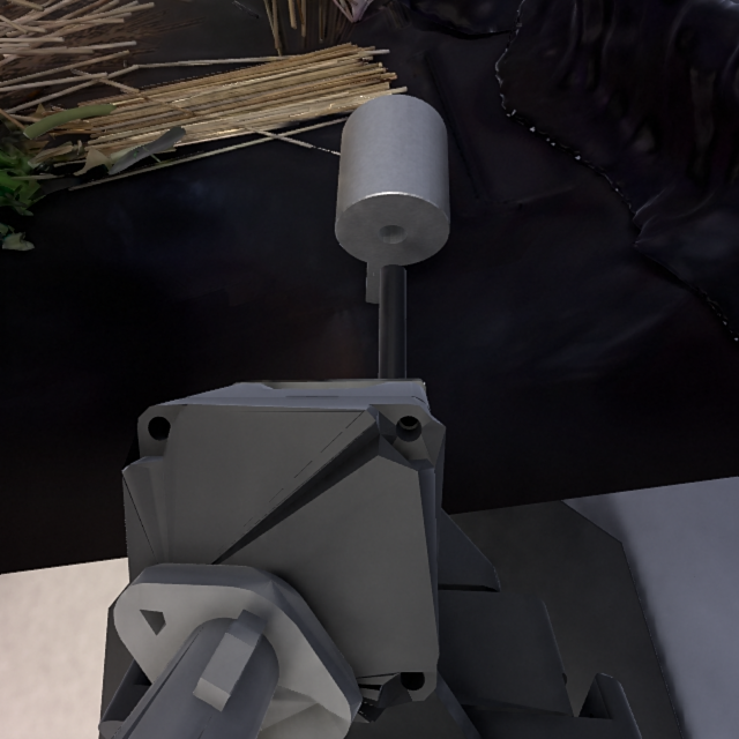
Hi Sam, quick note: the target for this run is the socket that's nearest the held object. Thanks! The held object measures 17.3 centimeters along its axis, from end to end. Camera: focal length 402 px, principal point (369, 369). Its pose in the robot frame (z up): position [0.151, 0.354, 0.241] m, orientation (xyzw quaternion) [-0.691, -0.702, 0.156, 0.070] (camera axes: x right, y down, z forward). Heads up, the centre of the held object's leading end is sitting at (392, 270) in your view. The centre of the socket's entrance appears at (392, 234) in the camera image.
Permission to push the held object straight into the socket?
Not yet. Tilt the held object's tail end 5 deg towards the camera, pivoting on its leading end. Then guide it straight in.

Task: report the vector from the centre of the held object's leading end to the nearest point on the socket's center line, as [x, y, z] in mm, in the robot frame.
[0.0, -0.7, 0.0]

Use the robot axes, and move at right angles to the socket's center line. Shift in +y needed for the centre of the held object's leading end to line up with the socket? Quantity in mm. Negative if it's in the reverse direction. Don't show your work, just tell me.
-0.7

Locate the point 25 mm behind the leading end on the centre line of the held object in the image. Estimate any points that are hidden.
(392, 319)

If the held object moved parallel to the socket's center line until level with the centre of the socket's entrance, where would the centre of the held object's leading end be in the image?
(393, 234)

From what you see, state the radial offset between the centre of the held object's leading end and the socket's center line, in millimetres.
0.7
